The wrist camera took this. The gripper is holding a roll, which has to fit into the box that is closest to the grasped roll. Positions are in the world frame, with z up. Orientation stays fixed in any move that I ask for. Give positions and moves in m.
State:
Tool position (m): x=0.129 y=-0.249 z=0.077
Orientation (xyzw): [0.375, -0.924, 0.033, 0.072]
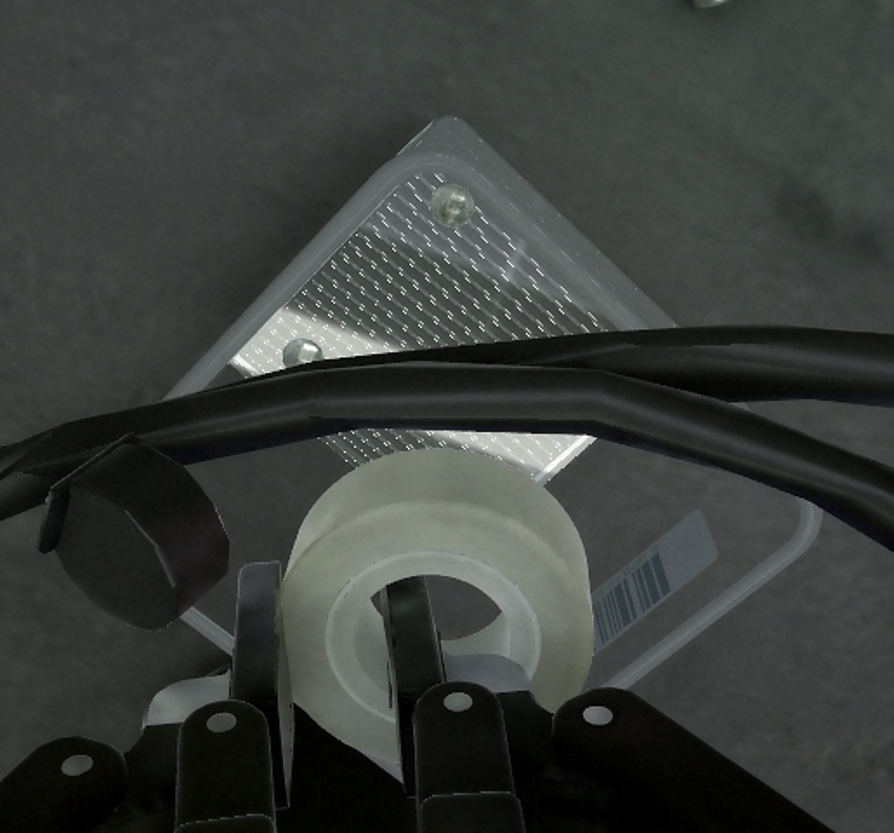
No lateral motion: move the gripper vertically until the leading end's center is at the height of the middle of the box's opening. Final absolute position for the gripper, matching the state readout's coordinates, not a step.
x=0.129 y=-0.249 z=0.072
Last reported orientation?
[0.375, -0.924, 0.033, 0.072]
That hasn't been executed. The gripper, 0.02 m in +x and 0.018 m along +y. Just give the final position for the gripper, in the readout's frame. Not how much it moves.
x=0.149 y=-0.231 z=0.077
